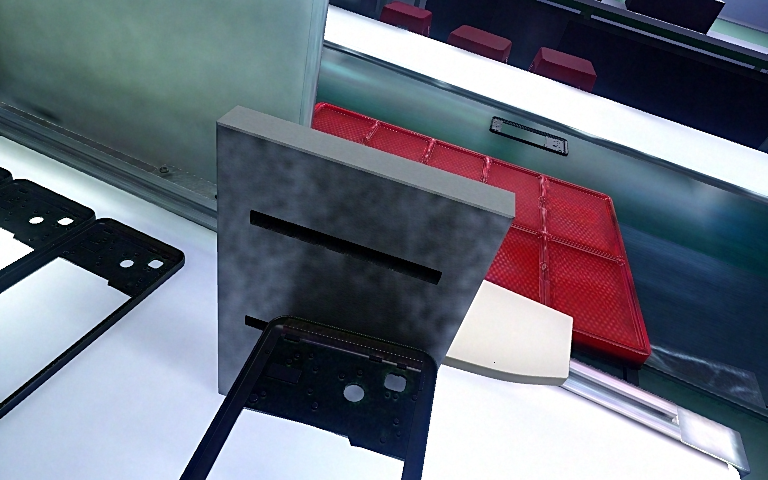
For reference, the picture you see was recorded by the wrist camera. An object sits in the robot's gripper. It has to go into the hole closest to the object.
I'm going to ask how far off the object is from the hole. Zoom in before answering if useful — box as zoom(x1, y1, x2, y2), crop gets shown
zoom(170, 40, 610, 480)
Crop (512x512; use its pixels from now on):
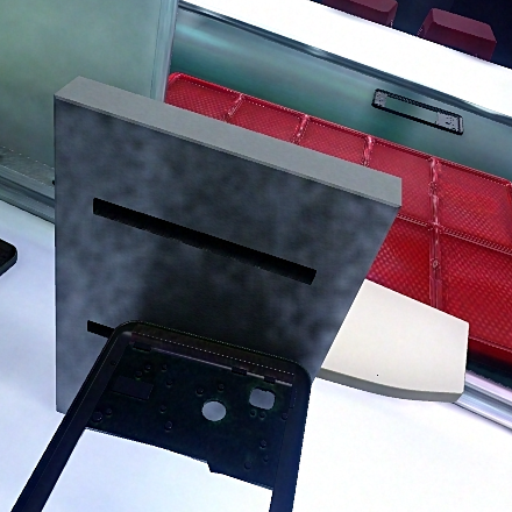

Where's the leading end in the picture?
(215, 344)

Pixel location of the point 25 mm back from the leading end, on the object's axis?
(198, 395)

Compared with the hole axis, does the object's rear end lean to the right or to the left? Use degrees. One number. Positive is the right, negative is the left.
1

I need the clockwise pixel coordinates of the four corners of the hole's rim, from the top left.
(87, 319), (270, 381), (266, 391), (87, 331)

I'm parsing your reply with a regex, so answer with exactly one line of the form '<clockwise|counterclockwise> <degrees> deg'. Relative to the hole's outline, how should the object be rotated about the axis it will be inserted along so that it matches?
clockwise 5 deg

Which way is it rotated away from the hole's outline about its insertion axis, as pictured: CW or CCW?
CCW

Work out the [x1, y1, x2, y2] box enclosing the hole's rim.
[87, 319, 270, 391]

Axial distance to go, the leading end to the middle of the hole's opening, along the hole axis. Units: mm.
0.4 mm

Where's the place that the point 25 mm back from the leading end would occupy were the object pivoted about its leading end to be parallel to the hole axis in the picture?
(197, 395)

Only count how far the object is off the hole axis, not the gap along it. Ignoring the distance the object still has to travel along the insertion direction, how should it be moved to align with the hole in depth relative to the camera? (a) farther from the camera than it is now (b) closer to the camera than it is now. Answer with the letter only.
a

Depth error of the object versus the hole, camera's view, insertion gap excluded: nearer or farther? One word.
nearer

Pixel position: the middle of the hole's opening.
(177, 355)

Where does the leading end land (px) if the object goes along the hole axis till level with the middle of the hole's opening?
(216, 343)

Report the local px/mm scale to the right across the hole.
2.4

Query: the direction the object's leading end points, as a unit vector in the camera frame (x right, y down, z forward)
[0.21, -0.58, 0.78]
